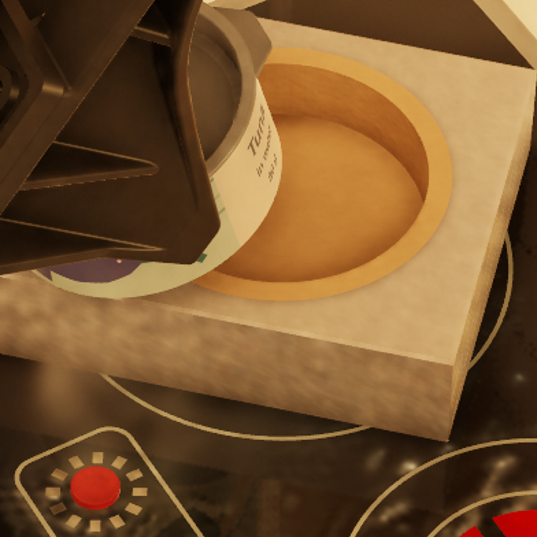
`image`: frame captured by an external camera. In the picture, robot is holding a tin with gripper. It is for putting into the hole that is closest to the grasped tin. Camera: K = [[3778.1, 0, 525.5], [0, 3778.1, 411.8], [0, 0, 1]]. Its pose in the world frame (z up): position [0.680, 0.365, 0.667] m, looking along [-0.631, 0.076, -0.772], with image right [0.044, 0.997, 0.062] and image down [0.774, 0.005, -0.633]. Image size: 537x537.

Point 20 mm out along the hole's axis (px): (281, 109)
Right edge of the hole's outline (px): (429, 170)
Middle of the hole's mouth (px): (280, 170)
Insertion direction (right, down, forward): [-0.06, 0.63, 0.77]
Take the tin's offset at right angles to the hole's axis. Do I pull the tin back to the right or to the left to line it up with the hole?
right
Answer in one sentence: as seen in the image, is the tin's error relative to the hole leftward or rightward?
Its error is leftward.
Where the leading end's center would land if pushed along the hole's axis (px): (141, 207)
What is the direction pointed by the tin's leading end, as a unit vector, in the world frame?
[-0.08, 0.24, -0.97]
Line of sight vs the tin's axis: 41 degrees
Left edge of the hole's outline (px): (130, 170)
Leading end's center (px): (141, 181)
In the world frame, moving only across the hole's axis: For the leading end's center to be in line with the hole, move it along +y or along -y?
+y
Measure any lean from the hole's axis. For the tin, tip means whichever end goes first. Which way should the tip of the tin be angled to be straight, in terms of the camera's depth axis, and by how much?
Toward the camera, 4°
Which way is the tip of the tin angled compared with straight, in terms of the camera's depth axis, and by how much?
Away from the camera, 4°
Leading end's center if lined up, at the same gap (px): (280, 144)
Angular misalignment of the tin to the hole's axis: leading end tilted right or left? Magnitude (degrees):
Right, 14 degrees
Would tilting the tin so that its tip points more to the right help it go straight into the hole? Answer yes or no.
no
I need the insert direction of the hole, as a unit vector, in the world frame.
[0.00, 0.00, -1.00]
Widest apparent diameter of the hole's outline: 299 px
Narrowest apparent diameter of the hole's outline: 218 px
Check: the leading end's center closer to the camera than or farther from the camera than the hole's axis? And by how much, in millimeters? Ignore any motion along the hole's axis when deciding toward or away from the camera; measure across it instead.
Closer, 11.4 mm
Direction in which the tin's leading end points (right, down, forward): [0.17, 0.56, 0.81]
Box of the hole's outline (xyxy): [130, 63, 428, 282]
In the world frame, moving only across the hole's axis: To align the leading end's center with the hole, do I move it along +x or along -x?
-x
